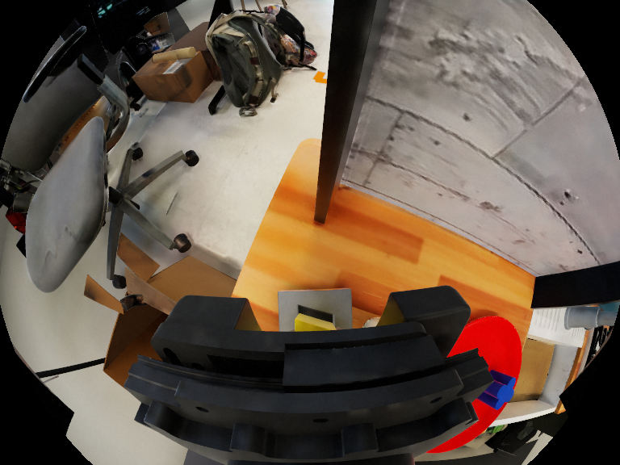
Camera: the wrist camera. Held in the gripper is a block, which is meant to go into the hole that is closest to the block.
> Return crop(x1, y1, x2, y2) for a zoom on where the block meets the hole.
crop(270, 280, 390, 400)
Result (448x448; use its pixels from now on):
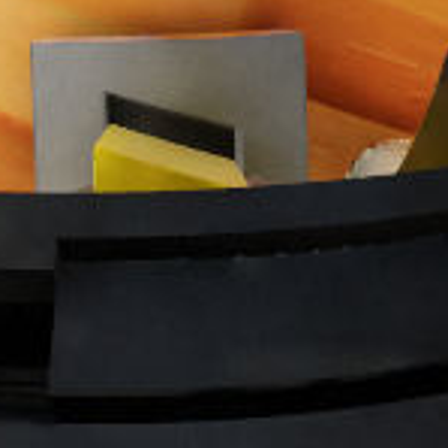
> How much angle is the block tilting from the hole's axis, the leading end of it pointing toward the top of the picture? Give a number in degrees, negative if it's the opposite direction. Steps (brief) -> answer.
Leading end at [174, 228]
10 mm back along its center line: [175, 239]
If it were straight, that would be at [176, 241]
The difference has a component of 2.3 px toward the top of the picture
At about 4.5 px/mm, that's 2.3 / 4.5 = 0.5 mm
Its rear end leans asin(0.5 / 10) = 3° that way, so its leading end points toward the bottom of the picture
Final answer: -3
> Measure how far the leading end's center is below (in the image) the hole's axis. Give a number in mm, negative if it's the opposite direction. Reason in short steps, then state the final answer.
Leading end at [174, 228], hole at [174, 202]
Gap along the axis ≈ 2.5 mm
Pushed straight in, it lands at [174, 225]
Its miss has a component of 22.6 px toward the bottom of the picture
Scale that way ≈ 4.27 px/mm
Offset = 22.6 / 4.27 = 5.3 mm
Final answer: 5.3
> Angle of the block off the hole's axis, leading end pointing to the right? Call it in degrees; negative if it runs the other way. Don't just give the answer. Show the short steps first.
Leading end at [174, 228]
10 mm back along its center line: [175, 239]
If it were straight, that would be at [176, 241]
The difference has a component of 0.7 px to the left
At about 4.88 px/mm, that's 0.7 / 4.88 = 0.1 mm
Its rear end leans asin(0.1 / 10) = 1° that way, so its leading end points to the right
Final answer: 1
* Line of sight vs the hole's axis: 14°
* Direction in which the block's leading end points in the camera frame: [0.02, 0.27, 0.96]
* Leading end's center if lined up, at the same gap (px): [175, 205]
